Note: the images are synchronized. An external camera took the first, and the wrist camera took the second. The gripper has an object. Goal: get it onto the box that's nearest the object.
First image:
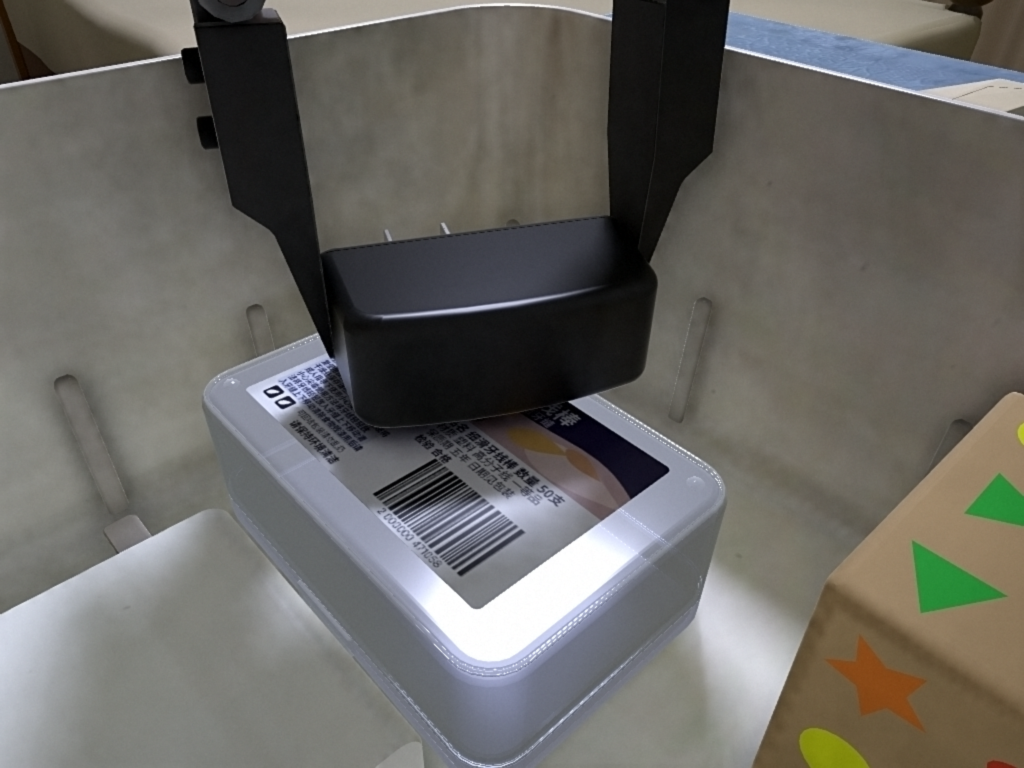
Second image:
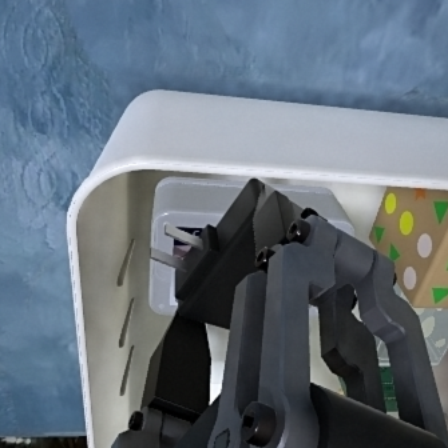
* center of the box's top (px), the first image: (447, 429)
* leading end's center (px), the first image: (493, 368)
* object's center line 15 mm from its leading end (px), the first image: (493, 304)
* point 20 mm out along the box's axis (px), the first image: (443, 338)
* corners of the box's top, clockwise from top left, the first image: (185, 382), (426, 283), (747, 483), (484, 696)
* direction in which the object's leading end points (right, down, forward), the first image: [-0.02, 0.79, 0.61]
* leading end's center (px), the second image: (242, 244)
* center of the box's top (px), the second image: (250, 271)
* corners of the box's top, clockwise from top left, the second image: (152, 210), (360, 223), (327, 320), (148, 316)
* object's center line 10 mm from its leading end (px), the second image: (245, 258)
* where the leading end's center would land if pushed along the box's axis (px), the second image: (241, 241)
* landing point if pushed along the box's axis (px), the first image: (493, 378)
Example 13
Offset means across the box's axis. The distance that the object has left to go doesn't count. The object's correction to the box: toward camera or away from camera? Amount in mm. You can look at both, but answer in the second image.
Away from camera, 17.9 mm.
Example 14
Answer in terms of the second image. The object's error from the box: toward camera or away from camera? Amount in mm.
Toward camera, 17.9 mm.
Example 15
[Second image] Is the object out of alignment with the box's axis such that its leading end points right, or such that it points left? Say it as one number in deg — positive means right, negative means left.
0
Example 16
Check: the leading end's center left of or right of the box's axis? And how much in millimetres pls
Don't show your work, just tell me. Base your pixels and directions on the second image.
0.7 mm left
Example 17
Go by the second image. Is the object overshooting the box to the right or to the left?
left
